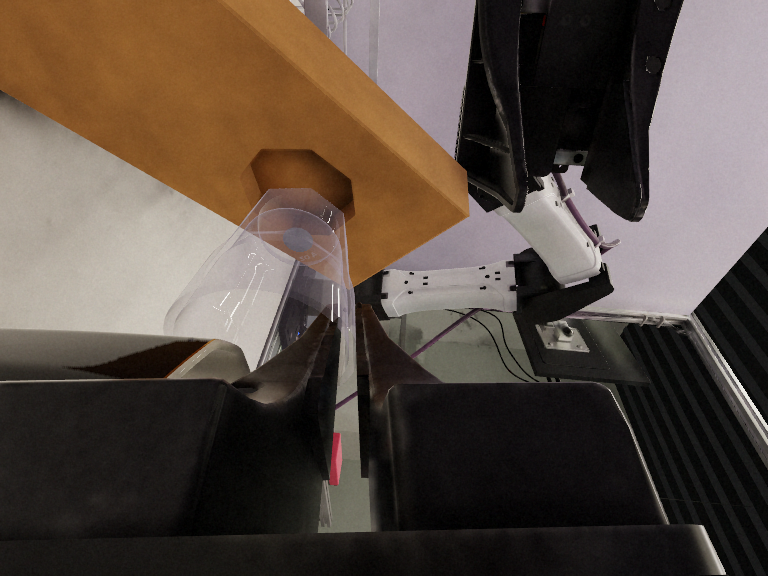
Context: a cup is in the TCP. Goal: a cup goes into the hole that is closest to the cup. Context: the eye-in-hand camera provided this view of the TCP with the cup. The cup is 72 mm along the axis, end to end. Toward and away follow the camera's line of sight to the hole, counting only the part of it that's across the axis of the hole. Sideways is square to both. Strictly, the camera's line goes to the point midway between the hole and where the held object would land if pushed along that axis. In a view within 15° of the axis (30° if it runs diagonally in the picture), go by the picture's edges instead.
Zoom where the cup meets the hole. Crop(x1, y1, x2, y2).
crop(50, 30, 460, 440)
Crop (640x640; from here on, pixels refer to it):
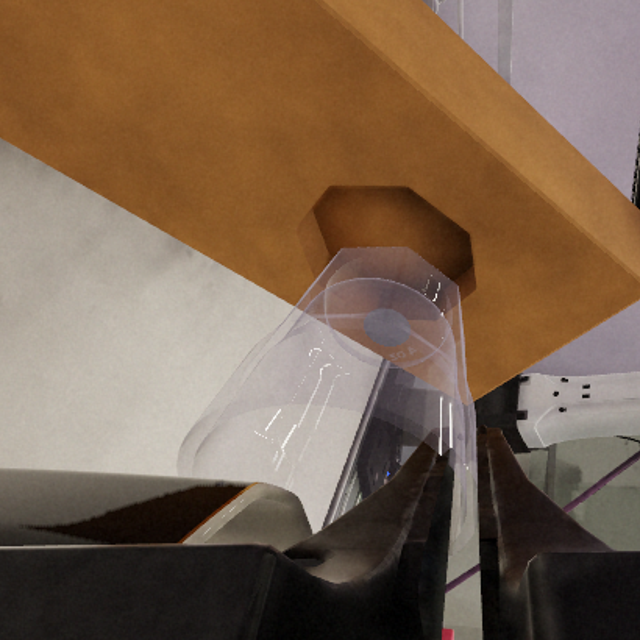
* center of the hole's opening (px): [388, 260]
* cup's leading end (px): [388, 312]
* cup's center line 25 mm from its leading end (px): [373, 364]
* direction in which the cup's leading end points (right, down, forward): [0.01, -0.68, 0.73]
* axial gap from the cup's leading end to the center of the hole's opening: 0.7 cm
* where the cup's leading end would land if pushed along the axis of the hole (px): [393, 295]
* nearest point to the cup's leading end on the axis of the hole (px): [383, 277]
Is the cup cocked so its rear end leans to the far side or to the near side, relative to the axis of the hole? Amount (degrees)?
12° to the near side
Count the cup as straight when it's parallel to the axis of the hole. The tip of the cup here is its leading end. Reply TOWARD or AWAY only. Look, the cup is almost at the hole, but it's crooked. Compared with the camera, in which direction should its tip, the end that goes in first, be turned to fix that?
TOWARD
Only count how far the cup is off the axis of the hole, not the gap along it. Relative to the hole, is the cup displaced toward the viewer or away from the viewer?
Away from the viewer
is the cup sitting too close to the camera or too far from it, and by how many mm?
too far from the camera, 13 mm
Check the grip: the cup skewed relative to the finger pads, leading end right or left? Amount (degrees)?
2° right
